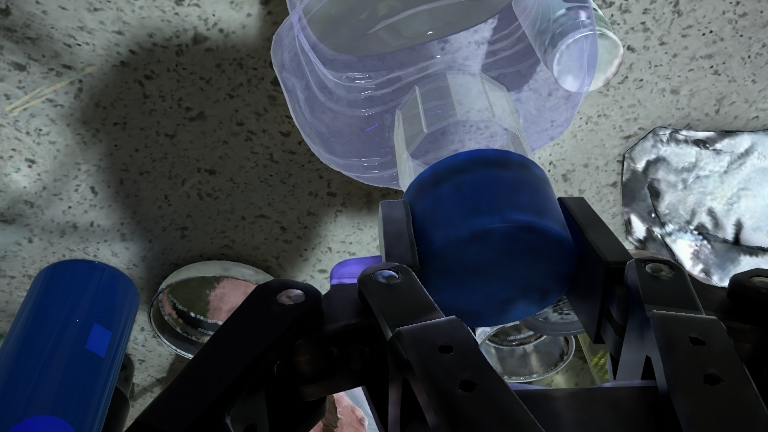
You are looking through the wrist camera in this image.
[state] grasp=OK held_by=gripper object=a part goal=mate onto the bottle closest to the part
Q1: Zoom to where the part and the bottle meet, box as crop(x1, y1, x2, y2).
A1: crop(330, 20, 600, 290)
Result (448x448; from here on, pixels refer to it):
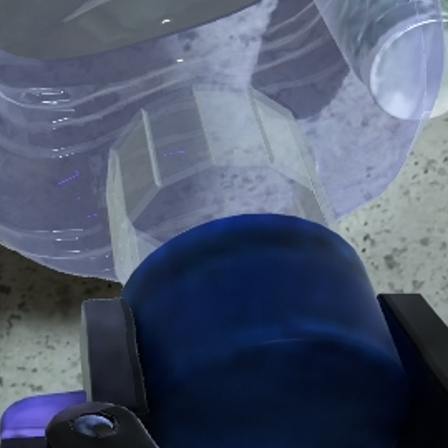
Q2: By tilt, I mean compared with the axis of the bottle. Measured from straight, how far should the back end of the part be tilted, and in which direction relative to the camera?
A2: 6°, toward the camera
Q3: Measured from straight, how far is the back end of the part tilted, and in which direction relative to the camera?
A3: 6°, away from the camera
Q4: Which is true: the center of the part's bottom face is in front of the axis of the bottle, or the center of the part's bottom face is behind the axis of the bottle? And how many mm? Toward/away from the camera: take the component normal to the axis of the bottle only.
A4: behind, 10 mm
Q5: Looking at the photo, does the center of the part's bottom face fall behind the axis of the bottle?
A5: yes
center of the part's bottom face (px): [239, 305]
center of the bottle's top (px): [225, 251]
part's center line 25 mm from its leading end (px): [269, 426]
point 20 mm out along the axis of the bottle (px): [246, 334]
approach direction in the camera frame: [-0.06, -0.66, 0.75]
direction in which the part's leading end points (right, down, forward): [-0.08, -0.73, 0.68]
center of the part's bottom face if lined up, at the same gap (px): [228, 261]
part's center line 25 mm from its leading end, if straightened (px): [267, 415]
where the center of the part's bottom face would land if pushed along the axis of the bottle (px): [237, 295]
